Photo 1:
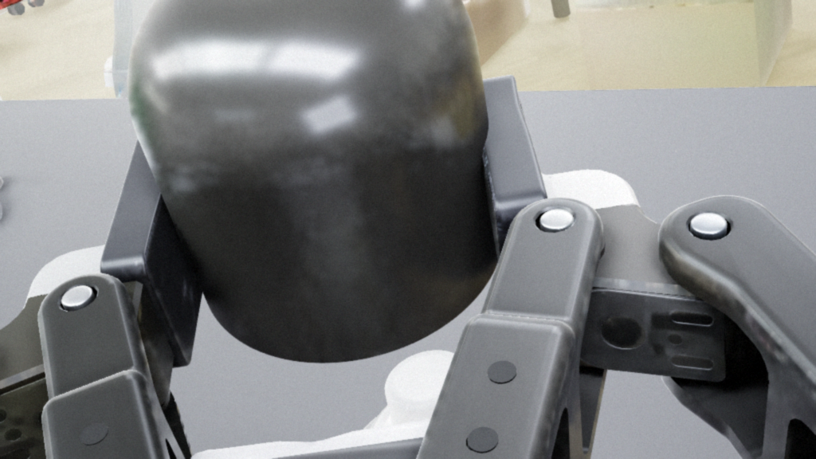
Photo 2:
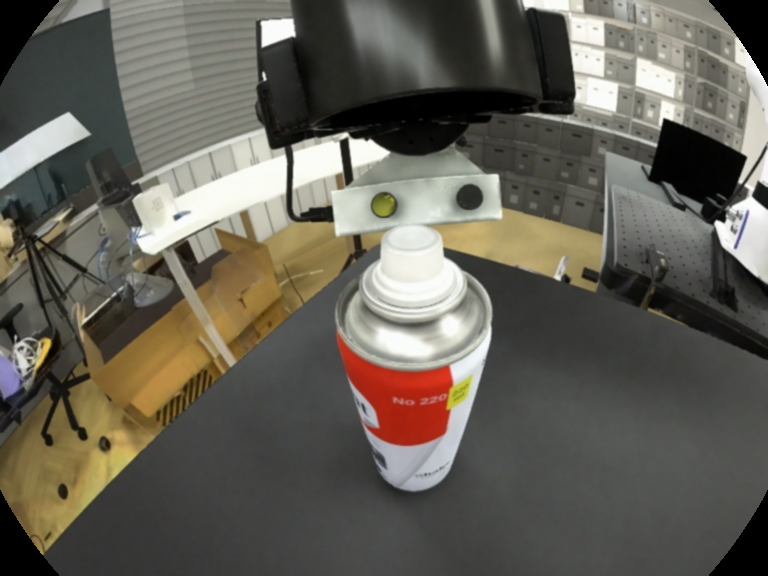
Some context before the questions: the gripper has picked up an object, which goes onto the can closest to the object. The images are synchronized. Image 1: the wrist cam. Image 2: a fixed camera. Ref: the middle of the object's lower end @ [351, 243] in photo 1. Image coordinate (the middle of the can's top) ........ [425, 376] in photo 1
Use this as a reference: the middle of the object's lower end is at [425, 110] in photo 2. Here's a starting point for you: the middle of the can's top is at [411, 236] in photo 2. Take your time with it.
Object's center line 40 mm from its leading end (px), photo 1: [297, 47]
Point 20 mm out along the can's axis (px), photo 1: [397, 294]
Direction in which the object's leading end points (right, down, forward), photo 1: [0.16, 0.72, 0.67]
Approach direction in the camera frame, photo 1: [0.26, 0.82, 0.51]
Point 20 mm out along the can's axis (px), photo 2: [408, 164]
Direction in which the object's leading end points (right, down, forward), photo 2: [0.16, 0.88, 0.45]
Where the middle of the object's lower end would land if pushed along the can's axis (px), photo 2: [428, 234]
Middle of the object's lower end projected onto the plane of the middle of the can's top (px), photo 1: [401, 385]
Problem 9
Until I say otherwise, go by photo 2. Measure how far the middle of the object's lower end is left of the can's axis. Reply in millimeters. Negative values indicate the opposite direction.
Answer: -4.6
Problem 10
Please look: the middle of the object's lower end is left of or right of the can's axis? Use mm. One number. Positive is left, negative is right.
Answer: -4.6
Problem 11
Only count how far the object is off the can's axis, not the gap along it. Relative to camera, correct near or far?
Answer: Near
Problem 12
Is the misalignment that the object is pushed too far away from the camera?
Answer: Yes
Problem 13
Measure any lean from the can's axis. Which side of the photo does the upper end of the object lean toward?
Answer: The left.
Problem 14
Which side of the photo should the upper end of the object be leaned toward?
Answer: The right.
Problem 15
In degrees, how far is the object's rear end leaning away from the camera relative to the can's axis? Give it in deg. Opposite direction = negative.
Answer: 11
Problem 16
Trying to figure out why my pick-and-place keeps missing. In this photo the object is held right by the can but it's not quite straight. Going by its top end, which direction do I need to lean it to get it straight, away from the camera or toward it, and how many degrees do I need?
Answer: Toward the camera, 11°
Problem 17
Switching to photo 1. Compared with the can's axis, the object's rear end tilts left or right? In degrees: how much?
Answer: Right, 3°
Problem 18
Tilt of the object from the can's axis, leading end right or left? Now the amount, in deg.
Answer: Left, 3°
